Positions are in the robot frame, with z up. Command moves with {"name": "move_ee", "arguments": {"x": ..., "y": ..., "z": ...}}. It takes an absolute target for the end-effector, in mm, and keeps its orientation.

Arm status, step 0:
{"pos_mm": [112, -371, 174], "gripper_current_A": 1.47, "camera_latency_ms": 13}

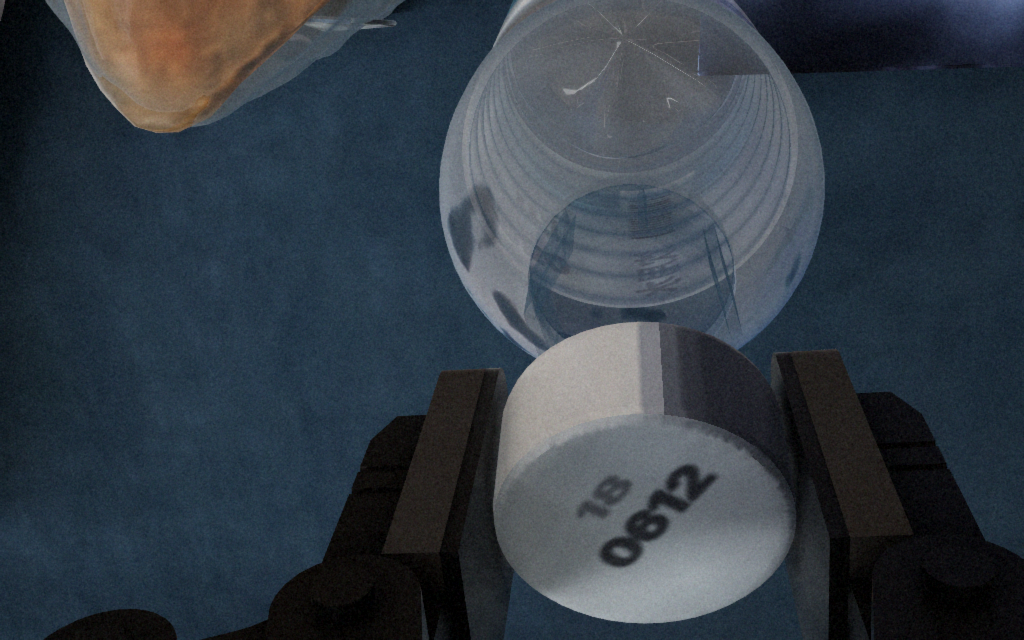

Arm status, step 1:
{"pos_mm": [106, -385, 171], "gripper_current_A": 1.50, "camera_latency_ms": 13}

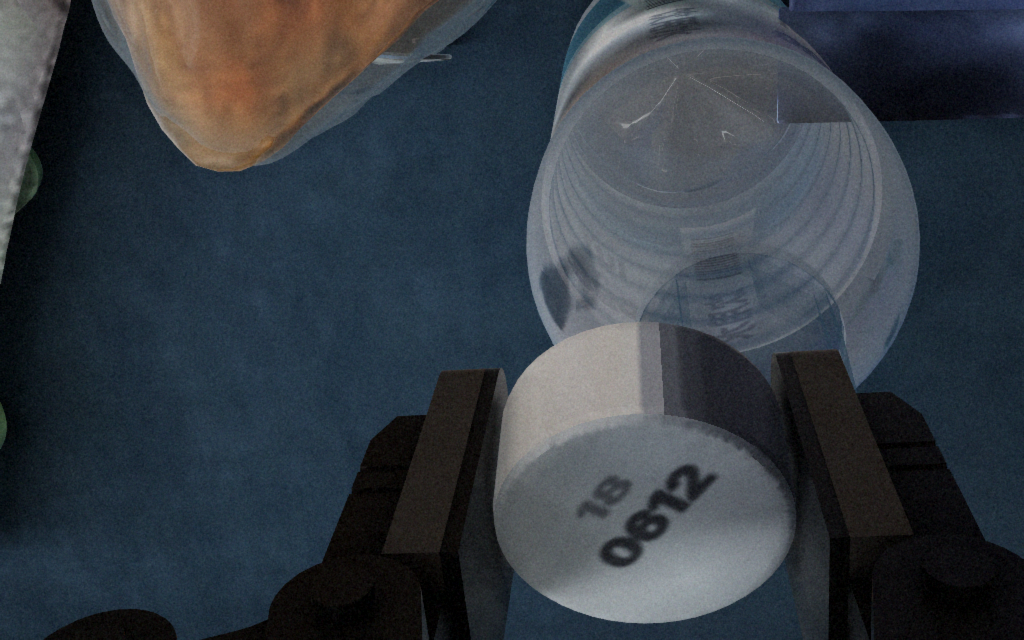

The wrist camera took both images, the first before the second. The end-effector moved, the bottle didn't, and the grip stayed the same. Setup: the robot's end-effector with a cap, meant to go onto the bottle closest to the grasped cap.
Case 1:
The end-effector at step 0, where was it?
[112, -371, 174]
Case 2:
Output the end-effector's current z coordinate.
171
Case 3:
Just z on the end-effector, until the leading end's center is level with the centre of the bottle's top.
{"name": "move_ee", "arguments": {"x": 106, "y": -385, "z": 165}}
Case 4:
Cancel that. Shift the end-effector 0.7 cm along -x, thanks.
{"name": "move_ee", "arguments": {"x": 99, "y": -385, "z": 171}}
